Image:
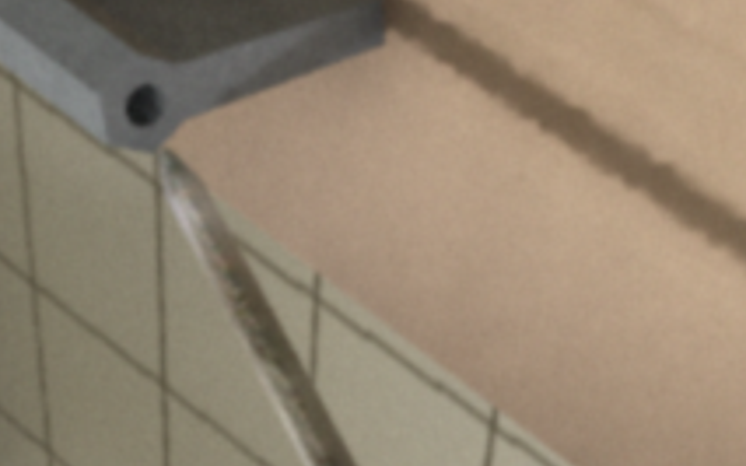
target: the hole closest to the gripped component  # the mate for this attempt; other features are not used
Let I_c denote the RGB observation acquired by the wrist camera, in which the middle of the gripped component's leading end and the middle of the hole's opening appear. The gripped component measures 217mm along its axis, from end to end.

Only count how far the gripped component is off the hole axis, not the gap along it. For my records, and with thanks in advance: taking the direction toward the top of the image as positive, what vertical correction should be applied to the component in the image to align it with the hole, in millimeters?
+3.6 mm
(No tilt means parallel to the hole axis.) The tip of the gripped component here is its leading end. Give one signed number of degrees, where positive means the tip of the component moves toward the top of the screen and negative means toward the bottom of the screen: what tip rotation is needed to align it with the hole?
-16
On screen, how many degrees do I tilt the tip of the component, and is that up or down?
16°, down
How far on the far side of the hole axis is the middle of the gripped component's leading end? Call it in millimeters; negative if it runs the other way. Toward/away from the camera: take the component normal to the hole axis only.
4.7
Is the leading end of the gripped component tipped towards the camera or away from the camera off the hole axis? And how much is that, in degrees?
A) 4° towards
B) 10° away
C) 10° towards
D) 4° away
B
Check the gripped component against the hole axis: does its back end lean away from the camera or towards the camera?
Towards
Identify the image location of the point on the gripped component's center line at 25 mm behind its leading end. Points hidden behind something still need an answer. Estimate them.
(227,268)
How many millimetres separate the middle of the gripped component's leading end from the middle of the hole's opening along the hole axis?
3.0 mm
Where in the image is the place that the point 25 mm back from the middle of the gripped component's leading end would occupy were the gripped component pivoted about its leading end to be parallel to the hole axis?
(283,244)
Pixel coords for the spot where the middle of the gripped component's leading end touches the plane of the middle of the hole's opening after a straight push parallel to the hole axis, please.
(152,143)
